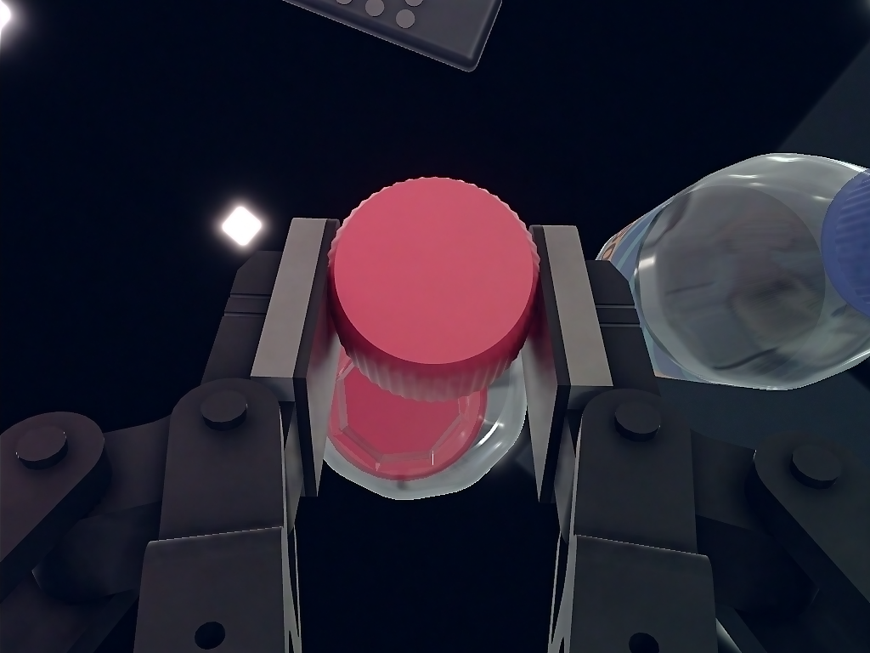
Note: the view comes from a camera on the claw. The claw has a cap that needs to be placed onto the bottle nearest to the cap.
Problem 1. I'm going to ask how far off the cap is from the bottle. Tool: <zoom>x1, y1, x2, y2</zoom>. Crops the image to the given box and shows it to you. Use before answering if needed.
<zoom>170, 80, 680, 590</zoom>
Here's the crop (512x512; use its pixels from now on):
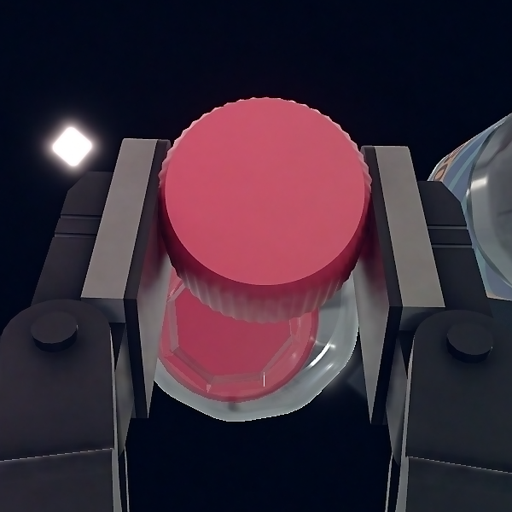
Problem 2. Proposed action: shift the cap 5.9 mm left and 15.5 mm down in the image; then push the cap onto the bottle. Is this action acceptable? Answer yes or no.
No. Tilt the cap's back end 16° down in the image, pivoting on its leading end. Then make that move, and slide it straight on.
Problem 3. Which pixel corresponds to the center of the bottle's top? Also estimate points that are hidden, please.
(229, 321)
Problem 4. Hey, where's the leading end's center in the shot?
(263, 226)
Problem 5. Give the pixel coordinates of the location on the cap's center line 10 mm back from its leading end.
(264, 203)
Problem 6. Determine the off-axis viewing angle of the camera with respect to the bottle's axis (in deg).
4
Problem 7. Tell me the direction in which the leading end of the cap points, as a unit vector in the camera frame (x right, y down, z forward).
[-0.01, 0.29, 0.96]
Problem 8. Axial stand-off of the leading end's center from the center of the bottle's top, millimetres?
Unclear when looking along the axis: roughly 12 to 28 mm. A look from the side would help.
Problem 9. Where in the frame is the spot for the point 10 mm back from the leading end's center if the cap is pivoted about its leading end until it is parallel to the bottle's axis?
(263, 222)
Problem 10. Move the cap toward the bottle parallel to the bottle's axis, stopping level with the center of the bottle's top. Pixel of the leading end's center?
(264, 230)
